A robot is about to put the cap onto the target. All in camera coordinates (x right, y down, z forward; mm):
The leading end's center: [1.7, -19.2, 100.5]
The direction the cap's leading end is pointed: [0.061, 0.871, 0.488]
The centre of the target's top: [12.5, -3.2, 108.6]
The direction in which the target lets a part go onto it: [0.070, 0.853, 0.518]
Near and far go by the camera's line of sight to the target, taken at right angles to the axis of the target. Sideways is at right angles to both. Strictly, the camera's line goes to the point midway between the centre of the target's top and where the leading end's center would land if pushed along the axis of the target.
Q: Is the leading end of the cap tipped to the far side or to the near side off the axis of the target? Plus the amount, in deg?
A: 2 deg to the near side

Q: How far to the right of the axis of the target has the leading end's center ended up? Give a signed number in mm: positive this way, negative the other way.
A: -9.6

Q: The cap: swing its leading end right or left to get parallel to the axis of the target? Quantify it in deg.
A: 0 deg

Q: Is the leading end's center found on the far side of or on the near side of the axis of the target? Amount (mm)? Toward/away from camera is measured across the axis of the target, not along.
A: 1.0 mm to the far side
